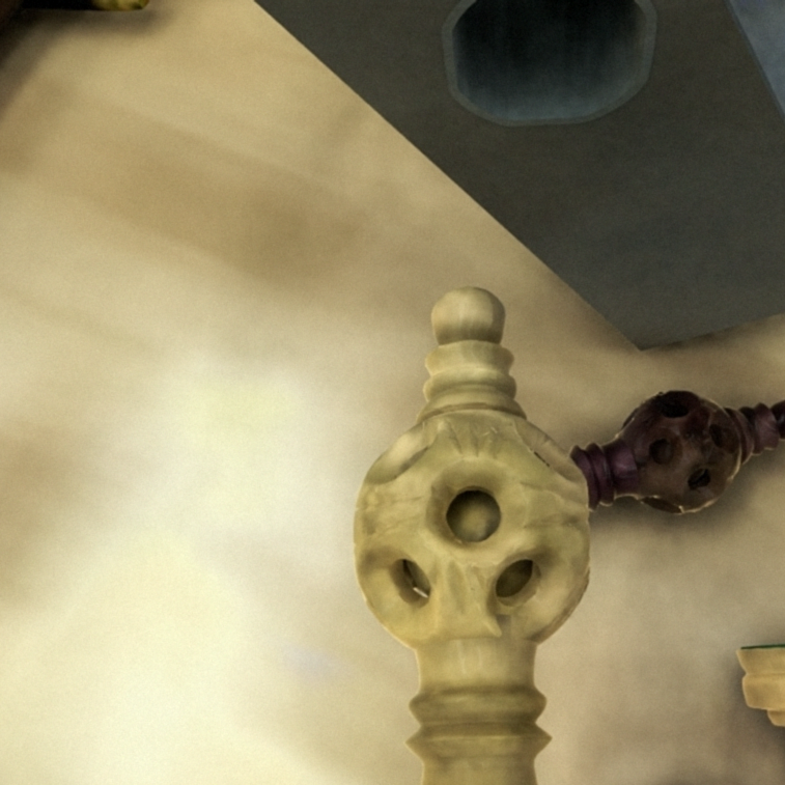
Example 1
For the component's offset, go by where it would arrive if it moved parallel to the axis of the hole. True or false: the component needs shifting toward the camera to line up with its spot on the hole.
False
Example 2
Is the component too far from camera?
No
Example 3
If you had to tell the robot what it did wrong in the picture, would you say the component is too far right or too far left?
I'd say it's too far left.
